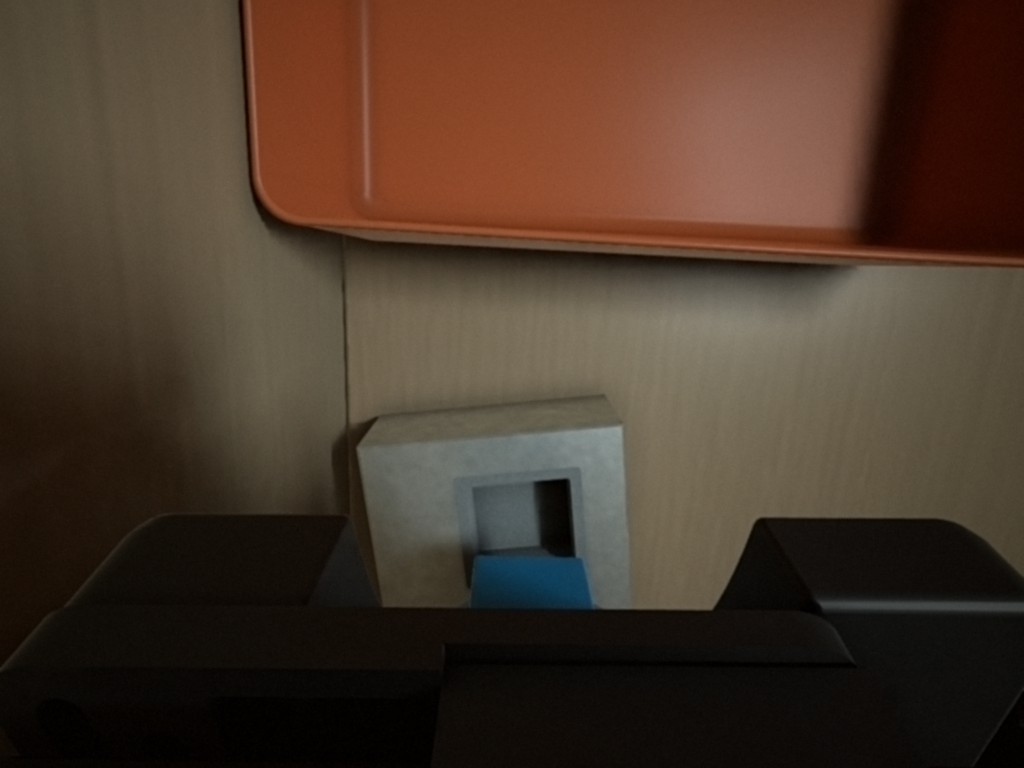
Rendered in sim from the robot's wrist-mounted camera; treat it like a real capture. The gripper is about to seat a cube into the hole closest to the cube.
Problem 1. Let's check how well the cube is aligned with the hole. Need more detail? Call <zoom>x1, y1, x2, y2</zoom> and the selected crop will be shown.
<zoom>400, 410, 670, 680</zoom>
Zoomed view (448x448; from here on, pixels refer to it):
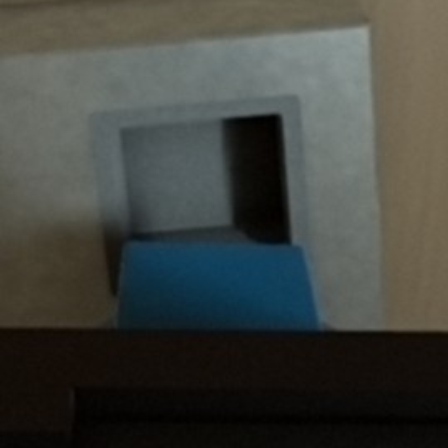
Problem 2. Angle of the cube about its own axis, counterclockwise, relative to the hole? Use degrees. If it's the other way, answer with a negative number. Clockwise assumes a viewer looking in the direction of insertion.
-6.6
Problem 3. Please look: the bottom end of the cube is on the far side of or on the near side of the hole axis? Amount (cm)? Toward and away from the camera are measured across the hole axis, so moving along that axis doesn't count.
far side, 0.92 cm
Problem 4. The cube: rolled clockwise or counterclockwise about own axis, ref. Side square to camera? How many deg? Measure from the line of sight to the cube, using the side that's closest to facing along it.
clockwise, 3.7 deg
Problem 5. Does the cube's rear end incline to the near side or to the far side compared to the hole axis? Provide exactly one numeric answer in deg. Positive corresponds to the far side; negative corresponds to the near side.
0.7
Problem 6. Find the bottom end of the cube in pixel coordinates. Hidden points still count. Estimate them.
(212, 318)
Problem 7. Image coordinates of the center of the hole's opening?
(202, 198)
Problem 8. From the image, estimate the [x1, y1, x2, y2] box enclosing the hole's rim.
[107, 112, 293, 280]
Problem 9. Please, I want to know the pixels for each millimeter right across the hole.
5.2
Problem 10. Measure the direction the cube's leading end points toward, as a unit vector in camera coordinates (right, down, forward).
[0.00, -0.25, 0.97]
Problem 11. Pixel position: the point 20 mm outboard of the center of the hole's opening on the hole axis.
(205, 256)
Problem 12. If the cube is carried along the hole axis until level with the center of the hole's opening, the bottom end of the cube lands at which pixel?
(208, 241)
